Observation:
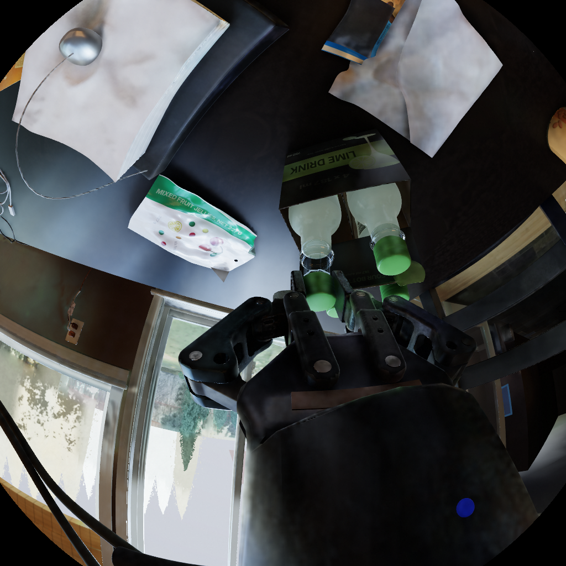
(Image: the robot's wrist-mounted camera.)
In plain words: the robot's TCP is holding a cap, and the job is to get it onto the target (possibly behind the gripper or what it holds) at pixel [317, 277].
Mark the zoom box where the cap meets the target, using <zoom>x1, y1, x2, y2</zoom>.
<zoom>260, 240, 360, 340</zoom>
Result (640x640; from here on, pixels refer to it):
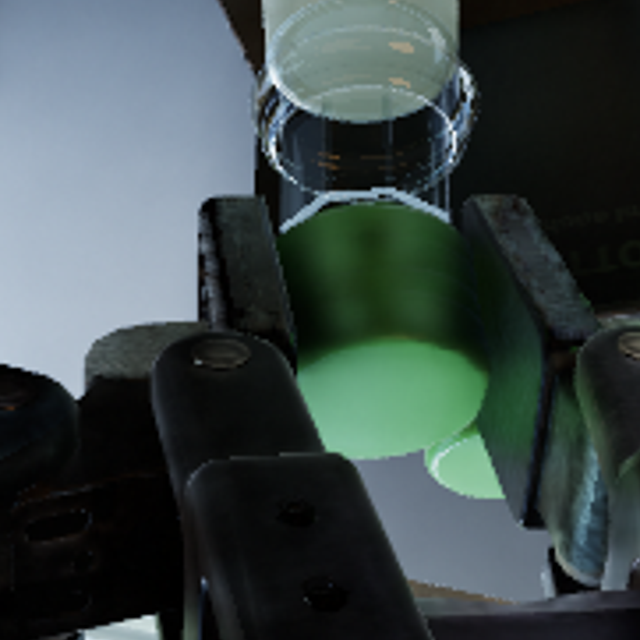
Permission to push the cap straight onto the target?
No. Swing the cap's tail end 5° to the left and 4° further from the camera, pivoting on its leading end. Then slide it straight on.
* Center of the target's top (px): [367, 239]
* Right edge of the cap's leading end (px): [474, 262]
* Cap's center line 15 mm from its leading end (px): [377, 382]
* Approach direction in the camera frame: [0.06, -0.83, 0.55]
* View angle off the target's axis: 55°
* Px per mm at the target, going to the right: 8.7
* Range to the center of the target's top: 17.6 cm
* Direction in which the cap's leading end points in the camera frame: [-0.01, -0.79, 0.62]
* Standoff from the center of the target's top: 4.5 mm
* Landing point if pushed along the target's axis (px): [362, 240]
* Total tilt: 6°
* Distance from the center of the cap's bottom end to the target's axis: 0.6 mm
